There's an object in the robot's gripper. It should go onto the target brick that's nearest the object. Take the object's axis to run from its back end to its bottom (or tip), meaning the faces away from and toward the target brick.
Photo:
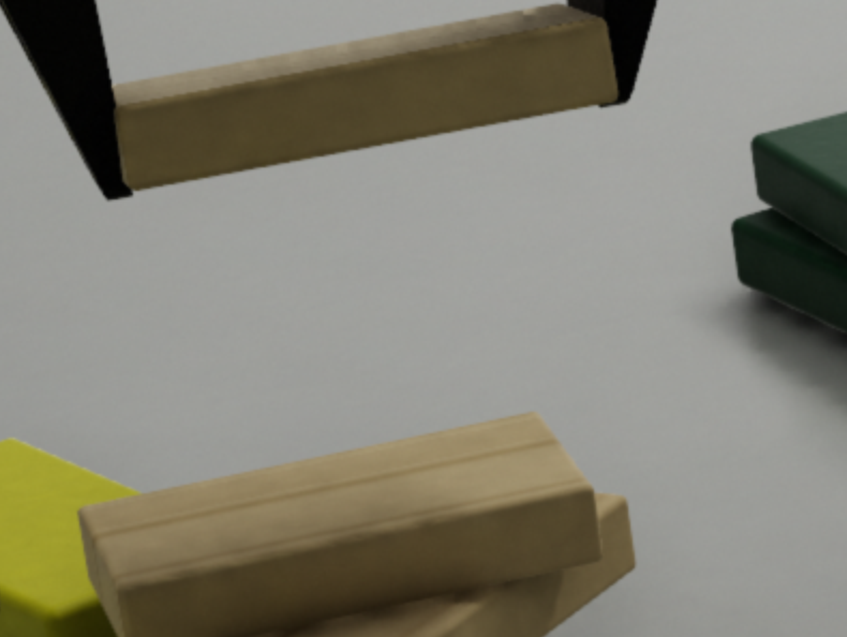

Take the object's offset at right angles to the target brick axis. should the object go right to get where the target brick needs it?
no
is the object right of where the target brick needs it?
yes
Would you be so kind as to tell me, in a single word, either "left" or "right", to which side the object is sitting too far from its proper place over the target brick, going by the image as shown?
right
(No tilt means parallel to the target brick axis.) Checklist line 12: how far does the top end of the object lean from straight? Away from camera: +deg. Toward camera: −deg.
11.7°
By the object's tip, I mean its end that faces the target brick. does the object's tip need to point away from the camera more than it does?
yes
